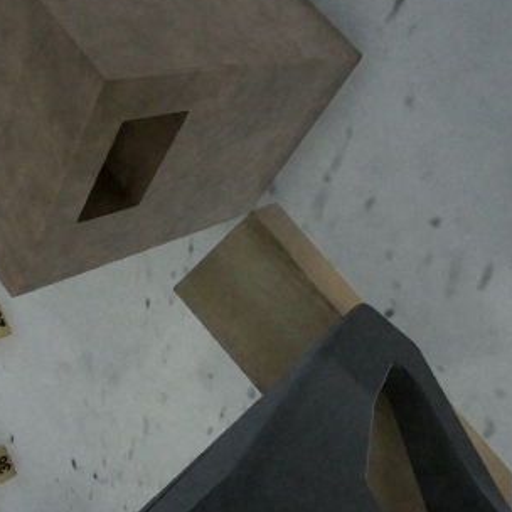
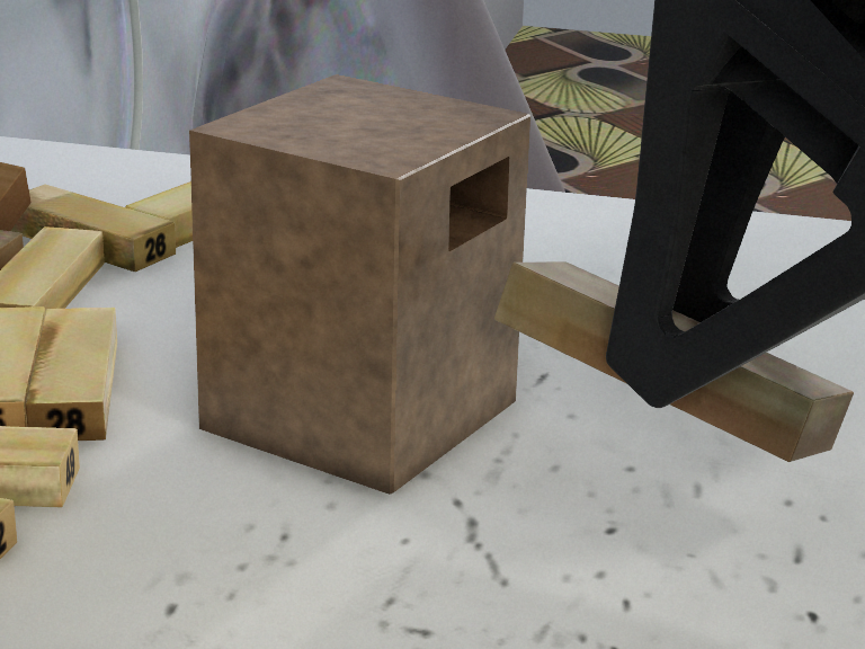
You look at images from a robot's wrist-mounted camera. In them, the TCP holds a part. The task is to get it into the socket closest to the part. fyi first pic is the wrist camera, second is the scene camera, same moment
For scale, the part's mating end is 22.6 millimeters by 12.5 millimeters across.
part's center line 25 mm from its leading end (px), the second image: (632, 337)
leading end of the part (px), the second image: (529, 289)
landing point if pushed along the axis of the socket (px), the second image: (460, 271)
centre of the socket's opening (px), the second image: (479, 203)
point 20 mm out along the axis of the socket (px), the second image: (564, 223)

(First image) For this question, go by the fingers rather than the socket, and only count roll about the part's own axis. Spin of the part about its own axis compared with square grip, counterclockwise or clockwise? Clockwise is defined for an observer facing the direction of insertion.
clockwise
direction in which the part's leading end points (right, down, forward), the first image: [-0.65, -0.76, 0.05]

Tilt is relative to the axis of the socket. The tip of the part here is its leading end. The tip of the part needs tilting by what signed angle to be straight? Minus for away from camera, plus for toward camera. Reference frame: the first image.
-9°

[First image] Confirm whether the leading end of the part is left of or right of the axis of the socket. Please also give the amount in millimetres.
4.3 mm right

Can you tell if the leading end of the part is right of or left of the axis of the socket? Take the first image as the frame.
right
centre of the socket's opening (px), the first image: (131, 168)

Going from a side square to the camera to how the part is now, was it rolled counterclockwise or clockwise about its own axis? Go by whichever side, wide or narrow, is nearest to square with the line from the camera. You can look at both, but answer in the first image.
counterclockwise
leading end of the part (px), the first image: (224, 244)
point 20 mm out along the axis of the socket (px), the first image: (202, 256)
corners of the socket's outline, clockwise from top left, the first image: (123, 120), (190, 110), (138, 206), (75, 224)

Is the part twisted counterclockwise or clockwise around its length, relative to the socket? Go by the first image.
clockwise

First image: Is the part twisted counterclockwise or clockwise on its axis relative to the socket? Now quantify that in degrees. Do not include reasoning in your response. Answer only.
17 degrees clockwise

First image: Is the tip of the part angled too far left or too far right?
Too far left

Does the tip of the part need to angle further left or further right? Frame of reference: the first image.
Further right
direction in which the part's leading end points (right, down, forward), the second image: [-0.78, -0.39, 0.49]
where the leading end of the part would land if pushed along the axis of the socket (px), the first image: (172, 180)

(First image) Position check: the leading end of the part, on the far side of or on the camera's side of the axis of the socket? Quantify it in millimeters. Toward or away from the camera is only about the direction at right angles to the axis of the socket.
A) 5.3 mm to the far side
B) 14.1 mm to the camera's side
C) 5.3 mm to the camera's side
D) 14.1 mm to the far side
D
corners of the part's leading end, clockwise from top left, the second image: (511, 261), (566, 260), (546, 315), (492, 319)
